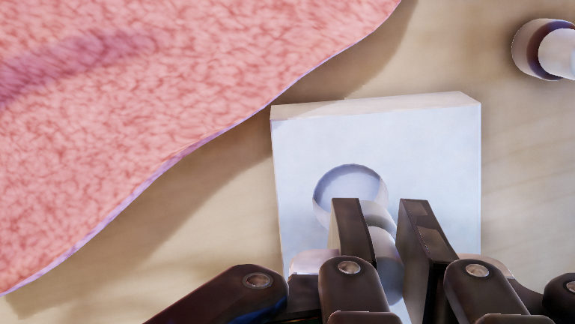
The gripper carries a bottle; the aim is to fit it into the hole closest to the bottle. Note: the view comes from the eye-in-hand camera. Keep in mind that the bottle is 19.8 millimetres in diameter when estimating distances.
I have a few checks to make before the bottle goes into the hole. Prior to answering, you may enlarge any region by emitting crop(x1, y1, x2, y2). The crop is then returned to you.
crop(270, 130, 460, 320)
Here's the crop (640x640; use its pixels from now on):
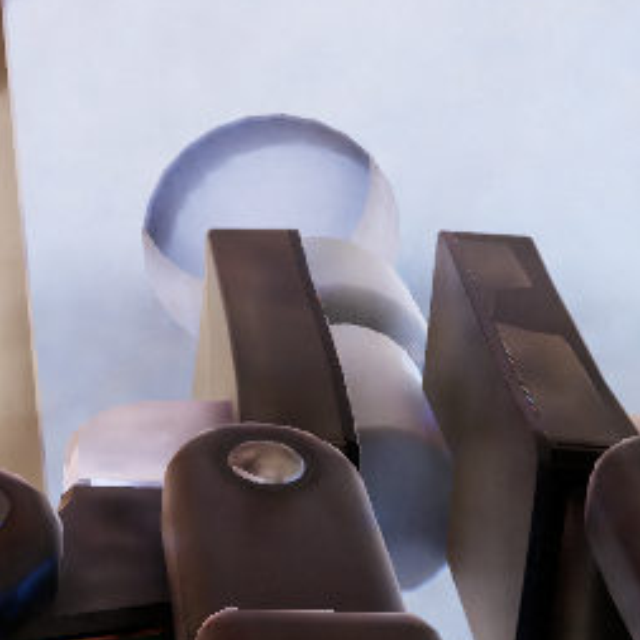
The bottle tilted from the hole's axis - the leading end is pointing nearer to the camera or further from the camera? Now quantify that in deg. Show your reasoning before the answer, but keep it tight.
Leading end at (310, 331)
30 mm back along its center line: (355, 455)
If it were straight, that would be at (355, 464)
The difference has a component of 8.1 px nearer to the camera
At about 11.26 px/mm, that's 8.1 / 11.26 = 0.7 mm
Its tail end leans asin(0.7 / 30) = 1° that way, so its leading end points further from the camera
=> further, 1°
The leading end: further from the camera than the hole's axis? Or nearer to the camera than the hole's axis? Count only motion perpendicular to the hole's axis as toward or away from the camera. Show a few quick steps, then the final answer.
Leading end at (310, 331), hole at (271, 238)
Gap along the axis ≈ 10.2 mm
Pushed straight in, it lands at (298, 295)
Its miss has a component of 62.5 px further from the camera
Scale that way ≈ 9.48 px/mm
Offset = 62.5 / 9.48 = 6.6 mm
=> further
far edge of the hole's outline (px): (309, 352)
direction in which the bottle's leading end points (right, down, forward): [-0.01, -0.23, 0.97]
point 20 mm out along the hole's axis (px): (294, 308)
